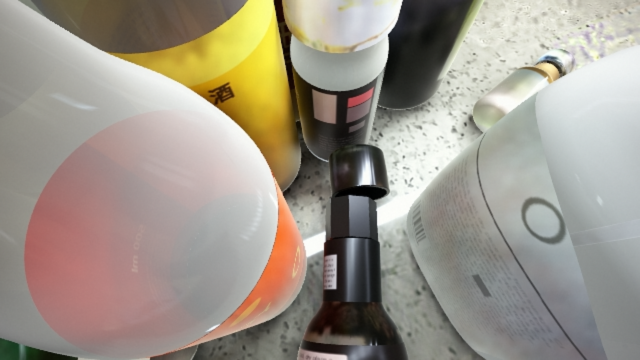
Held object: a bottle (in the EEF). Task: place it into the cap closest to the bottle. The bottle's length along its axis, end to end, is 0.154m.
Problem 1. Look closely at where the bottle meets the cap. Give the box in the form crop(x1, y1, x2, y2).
crop(210, 80, 490, 360)
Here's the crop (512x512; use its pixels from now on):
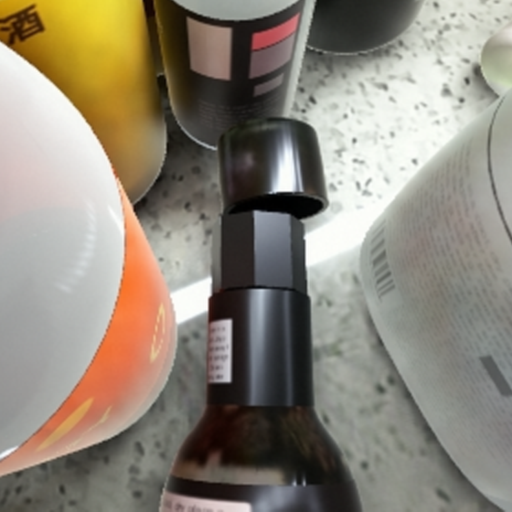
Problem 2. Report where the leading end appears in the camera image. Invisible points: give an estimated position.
(257, 224)
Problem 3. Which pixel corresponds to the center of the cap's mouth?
(275, 210)
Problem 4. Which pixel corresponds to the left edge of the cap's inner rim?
(228, 215)
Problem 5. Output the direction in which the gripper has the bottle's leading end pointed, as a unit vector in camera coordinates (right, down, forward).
[0.02, -0.93, 0.35]
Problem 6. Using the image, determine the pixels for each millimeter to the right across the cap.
3.2
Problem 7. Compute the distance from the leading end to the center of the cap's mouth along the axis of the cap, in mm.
5
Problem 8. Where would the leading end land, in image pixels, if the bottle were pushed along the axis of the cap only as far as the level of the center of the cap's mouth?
(255, 210)
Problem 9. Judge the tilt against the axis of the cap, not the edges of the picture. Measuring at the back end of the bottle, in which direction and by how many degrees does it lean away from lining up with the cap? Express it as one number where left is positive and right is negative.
+4.7°
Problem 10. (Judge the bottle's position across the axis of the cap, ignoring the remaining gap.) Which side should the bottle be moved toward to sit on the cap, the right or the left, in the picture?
right
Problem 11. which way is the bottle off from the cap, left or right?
left
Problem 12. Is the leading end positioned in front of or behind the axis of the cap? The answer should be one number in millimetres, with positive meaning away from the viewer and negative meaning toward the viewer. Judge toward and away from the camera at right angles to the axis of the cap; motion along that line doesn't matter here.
-2
